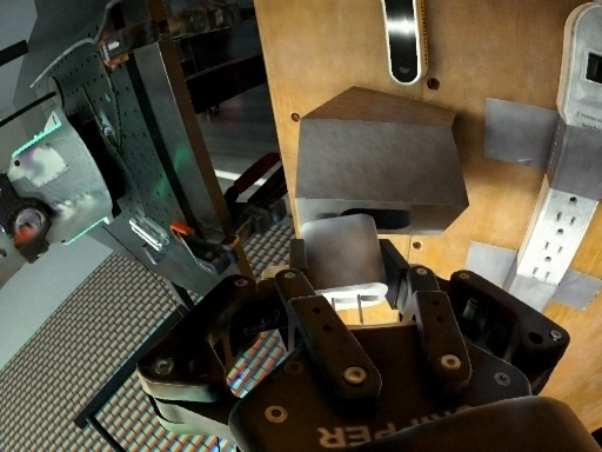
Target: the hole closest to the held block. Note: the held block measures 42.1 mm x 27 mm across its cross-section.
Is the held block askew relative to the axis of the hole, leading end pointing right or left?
Left
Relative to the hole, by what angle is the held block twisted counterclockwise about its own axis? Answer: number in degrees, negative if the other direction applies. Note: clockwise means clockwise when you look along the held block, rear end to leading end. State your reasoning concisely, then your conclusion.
Across its leading end, its midline runs from (301, 237) to (374, 226)
Matched to the hole, that would run from (300, 233) to (374, 230)
So it's rolled about 10° counterclockwise
So: 10
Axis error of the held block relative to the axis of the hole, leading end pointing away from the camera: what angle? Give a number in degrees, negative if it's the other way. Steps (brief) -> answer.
If it were straight, the held block would be seen about 68° from end-on
It's seen about 53° from end-on
Its rear end leans 68 - 53 = 15° towards the camera, so its leading end points away from the camera
So: 15
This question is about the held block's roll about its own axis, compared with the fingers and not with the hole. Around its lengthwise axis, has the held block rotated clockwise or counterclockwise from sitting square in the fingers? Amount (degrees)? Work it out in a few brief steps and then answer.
Across its leading end, its midline runs from (301, 237) to (374, 226)
Square in the fingers, that would run from (300, 231) to (373, 232)
So it's rolled about 14° counterclockwise
So: Counterclockwise, 14°
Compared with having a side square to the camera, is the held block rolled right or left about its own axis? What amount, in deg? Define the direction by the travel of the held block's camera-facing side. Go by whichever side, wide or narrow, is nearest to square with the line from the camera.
Left, 2°
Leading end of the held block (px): (338, 232)
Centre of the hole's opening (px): (376, 219)
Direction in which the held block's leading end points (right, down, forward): [-0.03, -0.78, 0.62]
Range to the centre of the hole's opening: 17.7 cm
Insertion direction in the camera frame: [0.05, -0.92, 0.39]
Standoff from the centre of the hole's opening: 7.3 mm
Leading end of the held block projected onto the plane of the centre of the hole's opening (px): (338, 220)
